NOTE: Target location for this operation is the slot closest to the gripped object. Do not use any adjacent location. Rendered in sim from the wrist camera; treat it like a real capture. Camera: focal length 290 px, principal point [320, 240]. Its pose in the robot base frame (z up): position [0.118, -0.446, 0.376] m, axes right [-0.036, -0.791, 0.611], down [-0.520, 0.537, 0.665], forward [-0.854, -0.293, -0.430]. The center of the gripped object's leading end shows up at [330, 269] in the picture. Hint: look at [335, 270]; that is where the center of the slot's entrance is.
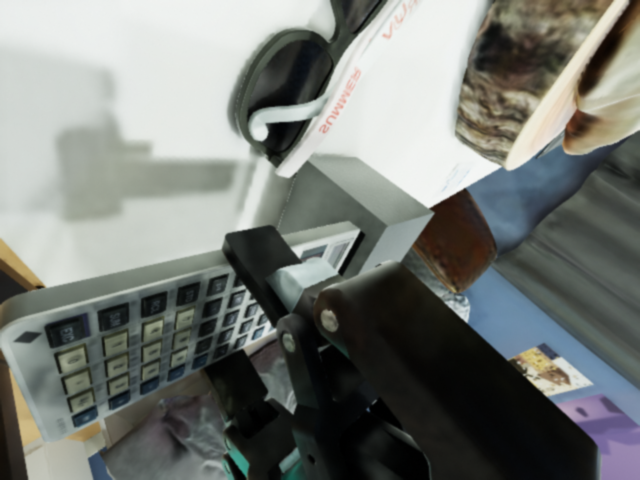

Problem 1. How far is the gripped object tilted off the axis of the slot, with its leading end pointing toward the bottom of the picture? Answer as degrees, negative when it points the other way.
0
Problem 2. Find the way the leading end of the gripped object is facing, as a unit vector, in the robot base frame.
[-0.52, -0.85, 0.00]
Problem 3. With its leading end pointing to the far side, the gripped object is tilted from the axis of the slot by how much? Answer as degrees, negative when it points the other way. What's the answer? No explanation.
0
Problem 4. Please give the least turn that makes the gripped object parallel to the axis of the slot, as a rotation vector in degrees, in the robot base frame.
[0, 0, 0]
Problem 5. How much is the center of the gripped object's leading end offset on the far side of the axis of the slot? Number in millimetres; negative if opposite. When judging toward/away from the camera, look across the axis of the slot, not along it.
-10.6
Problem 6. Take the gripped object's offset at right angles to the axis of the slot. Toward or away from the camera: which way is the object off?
Toward the camera
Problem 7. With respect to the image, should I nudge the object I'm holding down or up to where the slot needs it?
down
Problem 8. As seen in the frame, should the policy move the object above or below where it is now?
Below
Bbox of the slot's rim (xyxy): [311, 221, 365, 311]
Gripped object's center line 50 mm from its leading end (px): [262, 296]
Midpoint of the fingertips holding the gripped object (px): [217, 286]
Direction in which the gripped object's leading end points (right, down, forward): [0.69, -0.19, 0.70]
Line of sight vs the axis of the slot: 45°
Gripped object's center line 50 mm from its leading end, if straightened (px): [262, 295]
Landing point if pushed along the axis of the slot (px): [345, 264]
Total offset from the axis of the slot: 10.7 mm
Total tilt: 0°
